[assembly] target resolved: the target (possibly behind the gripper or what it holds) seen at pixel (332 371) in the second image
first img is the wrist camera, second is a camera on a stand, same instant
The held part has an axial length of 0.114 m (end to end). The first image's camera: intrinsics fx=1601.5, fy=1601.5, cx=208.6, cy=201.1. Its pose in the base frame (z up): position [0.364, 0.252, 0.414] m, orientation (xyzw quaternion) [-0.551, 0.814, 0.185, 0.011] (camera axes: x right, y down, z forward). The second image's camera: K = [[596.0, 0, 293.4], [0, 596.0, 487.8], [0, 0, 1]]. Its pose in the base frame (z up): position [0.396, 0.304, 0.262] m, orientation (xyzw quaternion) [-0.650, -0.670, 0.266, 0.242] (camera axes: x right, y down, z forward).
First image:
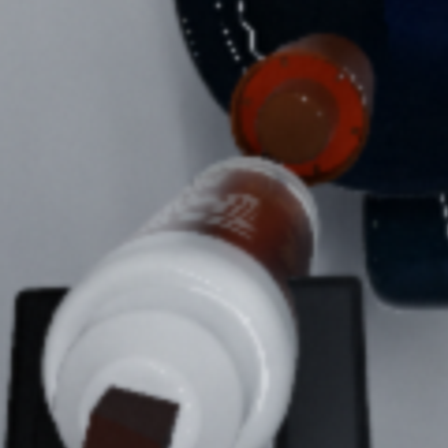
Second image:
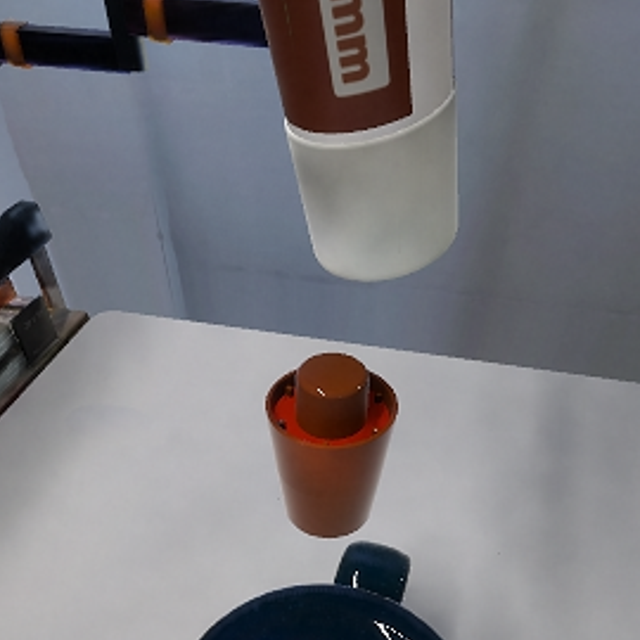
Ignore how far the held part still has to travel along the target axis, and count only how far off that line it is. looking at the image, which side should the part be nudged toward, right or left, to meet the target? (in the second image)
left

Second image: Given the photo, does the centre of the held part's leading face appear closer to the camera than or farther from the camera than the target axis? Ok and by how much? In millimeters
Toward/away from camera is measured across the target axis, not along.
7.5 mm farther

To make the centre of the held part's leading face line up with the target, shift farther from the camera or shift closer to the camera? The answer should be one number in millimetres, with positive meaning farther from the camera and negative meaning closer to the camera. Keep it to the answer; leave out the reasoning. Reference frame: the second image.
-7.5

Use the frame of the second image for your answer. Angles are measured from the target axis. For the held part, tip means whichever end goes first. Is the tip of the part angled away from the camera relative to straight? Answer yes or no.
yes

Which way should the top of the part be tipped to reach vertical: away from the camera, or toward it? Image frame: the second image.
away

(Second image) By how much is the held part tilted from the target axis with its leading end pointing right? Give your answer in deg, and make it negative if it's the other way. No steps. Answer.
11

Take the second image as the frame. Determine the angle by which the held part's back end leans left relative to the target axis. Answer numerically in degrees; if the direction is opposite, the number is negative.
11
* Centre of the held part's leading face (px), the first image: (247, 228)
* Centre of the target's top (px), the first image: (291, 129)
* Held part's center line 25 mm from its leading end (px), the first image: (233, 253)
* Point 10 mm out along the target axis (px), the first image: (277, 148)
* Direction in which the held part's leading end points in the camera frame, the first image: [0.09, -0.09, 0.99]
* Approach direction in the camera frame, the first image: [0.22, -0.29, 0.93]
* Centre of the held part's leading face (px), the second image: (384, 235)
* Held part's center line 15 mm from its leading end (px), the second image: (368, 107)
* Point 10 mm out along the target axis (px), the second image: (334, 305)
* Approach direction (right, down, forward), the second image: [0.02, 0.67, 0.74]
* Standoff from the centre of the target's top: 15.4 mm
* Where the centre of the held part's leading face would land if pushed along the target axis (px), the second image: (374, 341)
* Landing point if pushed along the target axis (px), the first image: (270, 193)

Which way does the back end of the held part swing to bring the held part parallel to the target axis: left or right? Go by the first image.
Left

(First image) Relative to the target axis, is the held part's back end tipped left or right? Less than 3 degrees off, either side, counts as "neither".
Right
